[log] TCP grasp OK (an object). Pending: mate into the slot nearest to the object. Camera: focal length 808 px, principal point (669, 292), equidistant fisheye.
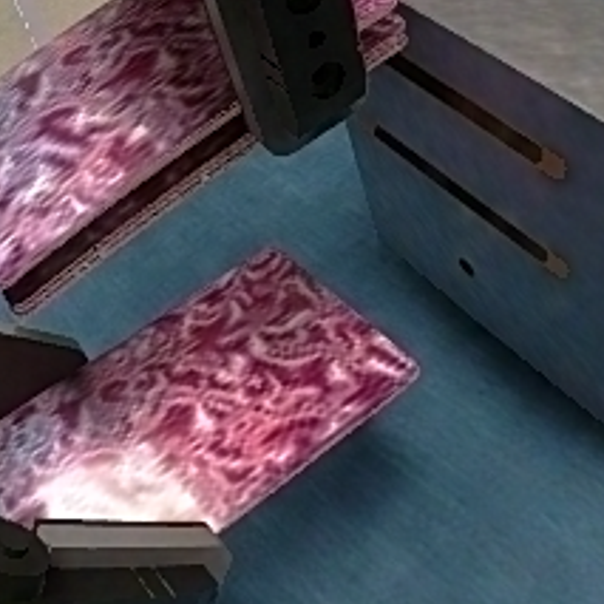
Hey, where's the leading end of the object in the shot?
(340, 303)
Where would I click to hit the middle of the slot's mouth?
(452, 187)
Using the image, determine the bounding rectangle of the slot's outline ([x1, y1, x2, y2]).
[374, 125, 547, 262]
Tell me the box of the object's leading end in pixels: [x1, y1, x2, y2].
[275, 245, 423, 368]
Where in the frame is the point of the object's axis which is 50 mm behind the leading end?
(151, 430)
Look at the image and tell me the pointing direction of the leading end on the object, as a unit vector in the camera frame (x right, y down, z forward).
[0.60, -0.49, 0.63]
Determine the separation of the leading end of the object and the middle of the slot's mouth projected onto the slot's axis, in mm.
34.2 mm
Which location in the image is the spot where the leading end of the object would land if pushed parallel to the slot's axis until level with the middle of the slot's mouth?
(454, 215)
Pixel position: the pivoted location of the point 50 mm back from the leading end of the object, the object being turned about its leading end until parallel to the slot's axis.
(164, 449)
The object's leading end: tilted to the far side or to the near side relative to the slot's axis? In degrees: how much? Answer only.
far side, 8°
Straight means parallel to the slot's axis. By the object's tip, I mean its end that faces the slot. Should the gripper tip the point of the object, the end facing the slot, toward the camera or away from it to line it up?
Toward the camera
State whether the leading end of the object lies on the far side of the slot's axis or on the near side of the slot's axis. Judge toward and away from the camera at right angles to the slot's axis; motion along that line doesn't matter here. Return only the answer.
far side
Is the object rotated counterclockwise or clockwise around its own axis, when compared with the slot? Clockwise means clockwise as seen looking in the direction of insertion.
counterclockwise
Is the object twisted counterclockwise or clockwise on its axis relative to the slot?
counterclockwise
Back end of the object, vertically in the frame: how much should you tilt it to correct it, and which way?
5°, down
